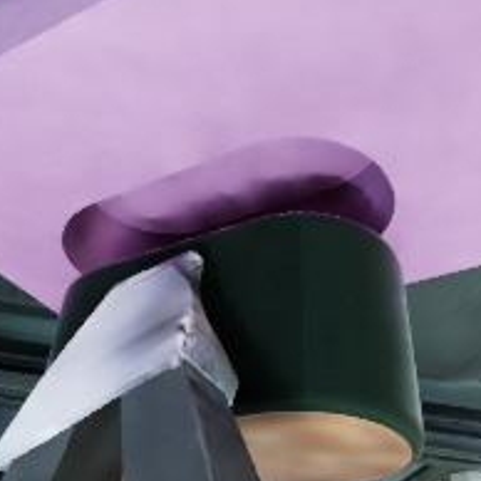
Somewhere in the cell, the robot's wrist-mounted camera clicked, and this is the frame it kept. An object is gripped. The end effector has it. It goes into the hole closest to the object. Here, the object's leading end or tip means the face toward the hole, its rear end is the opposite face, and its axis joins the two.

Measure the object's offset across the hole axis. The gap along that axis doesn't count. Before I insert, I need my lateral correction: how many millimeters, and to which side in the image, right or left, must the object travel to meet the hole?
1 mm, left
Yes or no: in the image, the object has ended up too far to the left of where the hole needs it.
No
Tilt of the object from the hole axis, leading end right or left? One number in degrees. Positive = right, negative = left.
+1
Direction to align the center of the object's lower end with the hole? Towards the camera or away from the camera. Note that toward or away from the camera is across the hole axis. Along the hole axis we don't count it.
Towards
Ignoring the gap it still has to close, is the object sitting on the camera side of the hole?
No
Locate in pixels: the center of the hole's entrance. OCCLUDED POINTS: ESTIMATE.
(219,233)
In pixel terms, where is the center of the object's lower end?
(223,290)
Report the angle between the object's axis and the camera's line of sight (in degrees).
58 degrees
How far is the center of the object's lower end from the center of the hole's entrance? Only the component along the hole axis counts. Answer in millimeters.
11 mm
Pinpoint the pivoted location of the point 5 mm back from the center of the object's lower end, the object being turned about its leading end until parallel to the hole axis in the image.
(221,313)
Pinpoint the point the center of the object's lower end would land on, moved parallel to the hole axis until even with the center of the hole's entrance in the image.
(225,246)
